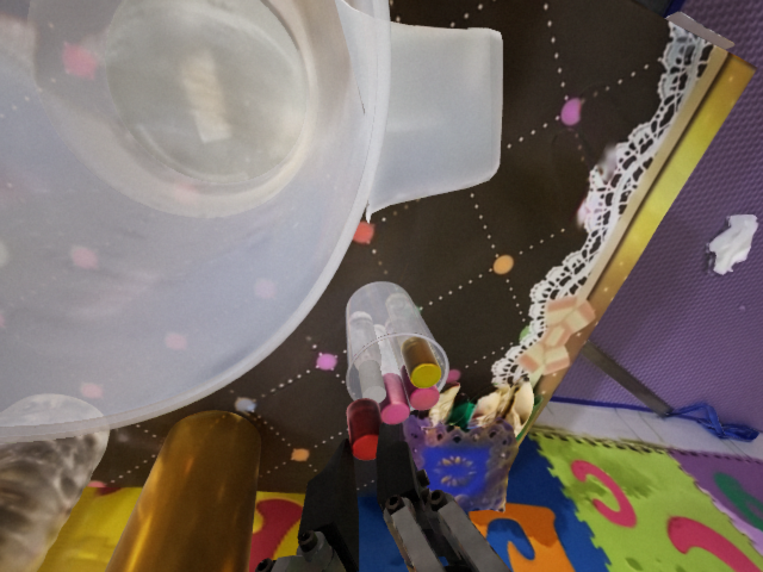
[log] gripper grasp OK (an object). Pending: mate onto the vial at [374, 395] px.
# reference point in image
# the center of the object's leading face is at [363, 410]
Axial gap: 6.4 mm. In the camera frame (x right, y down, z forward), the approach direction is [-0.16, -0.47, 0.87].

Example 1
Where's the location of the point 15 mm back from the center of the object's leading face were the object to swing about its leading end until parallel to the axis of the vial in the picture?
[366, 434]
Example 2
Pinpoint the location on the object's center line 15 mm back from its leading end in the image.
[367, 434]
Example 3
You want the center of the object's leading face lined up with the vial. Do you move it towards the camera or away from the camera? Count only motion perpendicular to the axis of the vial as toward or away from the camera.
towards
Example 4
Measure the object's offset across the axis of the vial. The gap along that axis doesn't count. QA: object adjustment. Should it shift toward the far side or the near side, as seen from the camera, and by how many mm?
Near side, 2 mm
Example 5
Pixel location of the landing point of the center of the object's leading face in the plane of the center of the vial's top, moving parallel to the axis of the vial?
[361, 401]
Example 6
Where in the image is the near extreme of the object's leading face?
[360, 398]
